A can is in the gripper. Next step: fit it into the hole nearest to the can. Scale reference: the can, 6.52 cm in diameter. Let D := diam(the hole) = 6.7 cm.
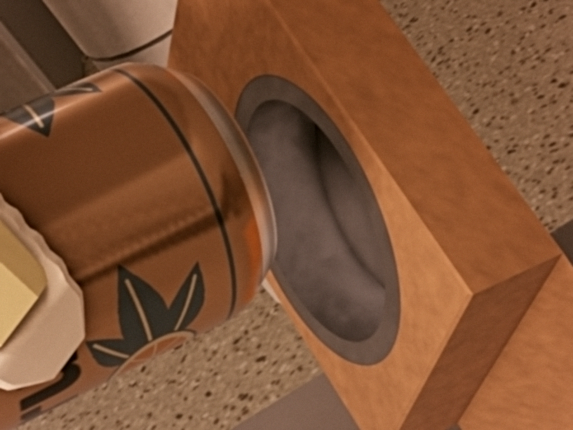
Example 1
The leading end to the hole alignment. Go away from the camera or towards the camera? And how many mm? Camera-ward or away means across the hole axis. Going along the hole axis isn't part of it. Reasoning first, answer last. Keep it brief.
Leading end at [217, 172], hole at [311, 222]
Gap along the axis ≈ 27.7 mm
Pushed straight in, it lands at [315, 134]
Its miss has a component of 36.8 px towards the camera
Scale that way ≈ 1.65 px/mm
Offset = 36.8 / 1.65 = 22.3 mm
Answer: 22.3 mm away

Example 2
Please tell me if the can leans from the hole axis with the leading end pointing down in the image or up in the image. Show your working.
Leading end at [217, 172]
30 mm back along its center line: [107, 223]
If it were straight, that would be at [104, 216]
The difference has a component of 6.9 px down in the image
At about 4.34 px/mm, that's 6.9 / 4.34 = 1.6 mm
Its tail end leans asin(1.6 / 30) = 3° that way, so its leading end points up in the image
Answer: up

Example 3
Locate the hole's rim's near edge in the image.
[365, 203]

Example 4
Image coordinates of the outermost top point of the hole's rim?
[262, 102]
